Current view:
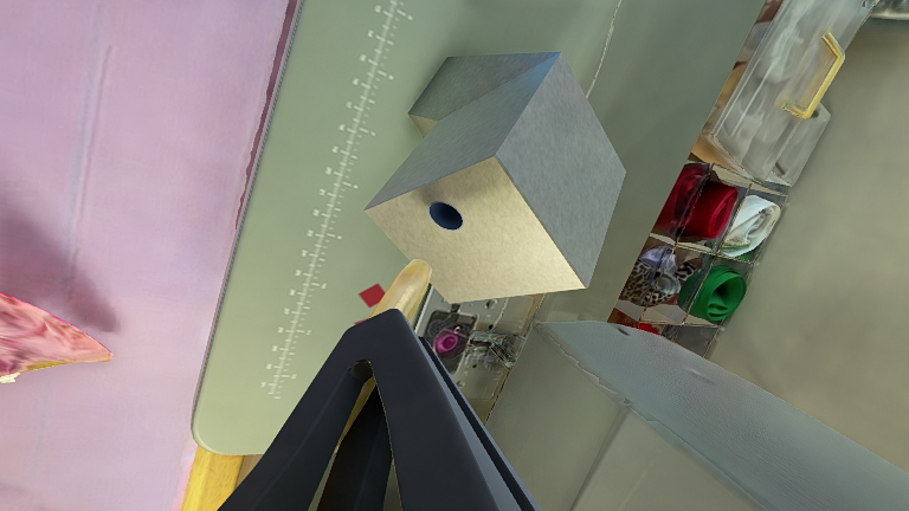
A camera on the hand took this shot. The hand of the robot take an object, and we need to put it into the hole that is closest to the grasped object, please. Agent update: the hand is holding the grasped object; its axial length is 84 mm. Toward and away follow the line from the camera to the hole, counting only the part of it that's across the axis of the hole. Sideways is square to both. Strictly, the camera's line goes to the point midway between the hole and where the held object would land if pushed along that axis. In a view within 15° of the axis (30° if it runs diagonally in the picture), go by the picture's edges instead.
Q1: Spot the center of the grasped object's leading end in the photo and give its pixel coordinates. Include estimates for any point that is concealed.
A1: (423, 263)
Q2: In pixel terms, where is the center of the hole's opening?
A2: (445, 216)
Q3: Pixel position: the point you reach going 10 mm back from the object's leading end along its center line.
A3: (406, 292)
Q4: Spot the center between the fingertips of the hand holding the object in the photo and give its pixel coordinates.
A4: (387, 333)
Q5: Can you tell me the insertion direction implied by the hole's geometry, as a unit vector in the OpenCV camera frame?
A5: [0.42, -0.70, 0.57]
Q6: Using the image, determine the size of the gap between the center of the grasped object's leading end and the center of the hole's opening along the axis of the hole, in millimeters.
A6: 15 mm
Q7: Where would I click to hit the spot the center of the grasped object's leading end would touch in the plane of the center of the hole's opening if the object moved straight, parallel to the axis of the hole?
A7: (446, 228)
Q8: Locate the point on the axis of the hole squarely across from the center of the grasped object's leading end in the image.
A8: (421, 252)
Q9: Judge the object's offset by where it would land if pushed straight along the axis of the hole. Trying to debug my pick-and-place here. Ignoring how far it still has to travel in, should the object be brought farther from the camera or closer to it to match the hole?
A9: Closer
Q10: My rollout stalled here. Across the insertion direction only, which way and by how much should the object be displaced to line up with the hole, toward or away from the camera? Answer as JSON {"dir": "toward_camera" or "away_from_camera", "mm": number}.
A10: {"dir": "toward_camera", "mm": 4}
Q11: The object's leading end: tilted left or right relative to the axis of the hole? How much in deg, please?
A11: left, 1°
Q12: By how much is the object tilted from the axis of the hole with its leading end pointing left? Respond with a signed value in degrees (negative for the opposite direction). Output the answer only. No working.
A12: +1
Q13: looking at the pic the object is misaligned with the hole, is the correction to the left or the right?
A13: to the left
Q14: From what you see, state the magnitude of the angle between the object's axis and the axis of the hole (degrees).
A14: 3°
